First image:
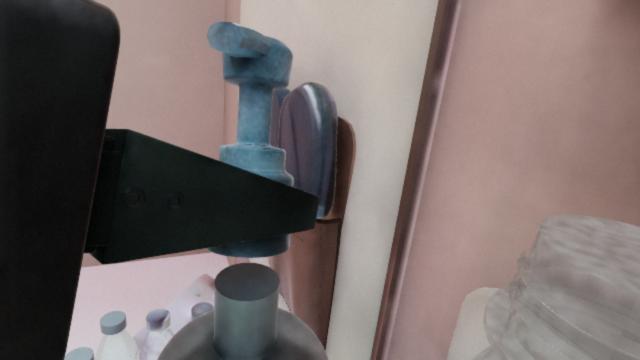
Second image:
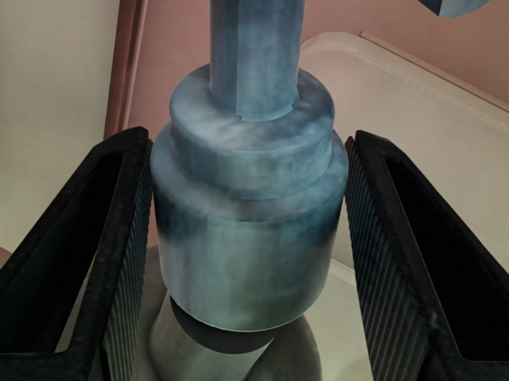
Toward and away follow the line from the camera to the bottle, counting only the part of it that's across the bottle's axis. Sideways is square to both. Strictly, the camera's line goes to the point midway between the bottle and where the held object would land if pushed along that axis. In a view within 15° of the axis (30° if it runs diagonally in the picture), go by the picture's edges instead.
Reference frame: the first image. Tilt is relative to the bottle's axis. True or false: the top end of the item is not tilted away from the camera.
False

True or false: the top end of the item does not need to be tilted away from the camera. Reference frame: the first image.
True
